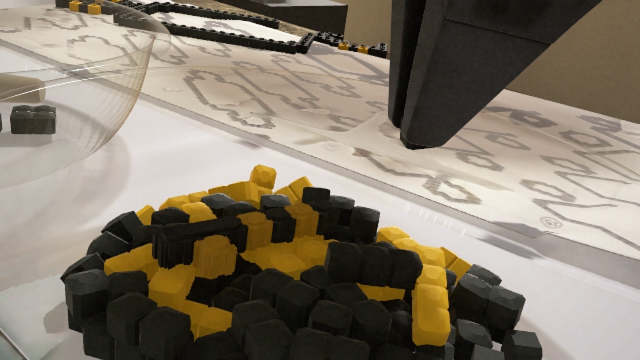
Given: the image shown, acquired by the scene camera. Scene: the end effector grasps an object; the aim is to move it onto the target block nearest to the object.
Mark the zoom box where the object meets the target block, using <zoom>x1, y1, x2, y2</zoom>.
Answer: <zoom>330, 120, 510, 300</zoom>
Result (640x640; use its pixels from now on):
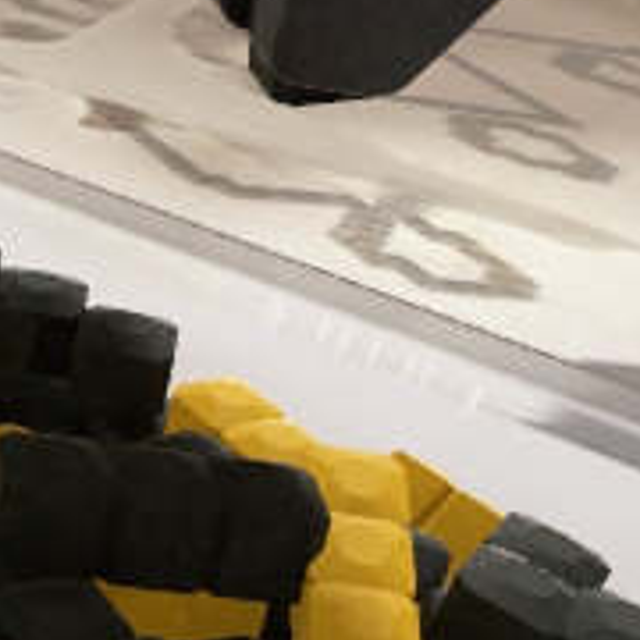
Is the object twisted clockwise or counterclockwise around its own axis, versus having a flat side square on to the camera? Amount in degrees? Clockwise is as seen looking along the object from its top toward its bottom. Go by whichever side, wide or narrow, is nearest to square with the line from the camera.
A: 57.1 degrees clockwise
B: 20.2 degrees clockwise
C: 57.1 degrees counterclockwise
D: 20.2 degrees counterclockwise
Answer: D
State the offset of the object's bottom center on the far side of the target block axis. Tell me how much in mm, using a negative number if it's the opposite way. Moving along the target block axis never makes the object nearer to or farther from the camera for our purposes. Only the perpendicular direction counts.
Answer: 3
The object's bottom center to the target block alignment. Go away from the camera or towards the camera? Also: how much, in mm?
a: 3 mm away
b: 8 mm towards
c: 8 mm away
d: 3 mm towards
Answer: d
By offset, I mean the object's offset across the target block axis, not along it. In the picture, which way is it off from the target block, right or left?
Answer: left
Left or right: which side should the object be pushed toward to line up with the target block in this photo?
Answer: right
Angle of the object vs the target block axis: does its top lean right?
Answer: No
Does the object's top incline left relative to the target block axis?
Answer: Yes
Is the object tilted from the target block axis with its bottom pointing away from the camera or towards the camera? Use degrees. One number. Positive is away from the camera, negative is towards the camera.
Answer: 7.0
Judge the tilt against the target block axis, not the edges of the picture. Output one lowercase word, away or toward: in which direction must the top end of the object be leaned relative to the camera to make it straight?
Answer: away
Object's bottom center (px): (314, 78)
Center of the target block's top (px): (280, 434)
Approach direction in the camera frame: [-0.13, 0.90, 0.41]
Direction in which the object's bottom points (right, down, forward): [0.03, 0.87, 0.48]
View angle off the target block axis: 61.8 degrees
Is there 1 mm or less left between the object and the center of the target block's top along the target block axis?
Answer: No
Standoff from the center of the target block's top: 28 mm
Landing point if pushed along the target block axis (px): (242, 408)
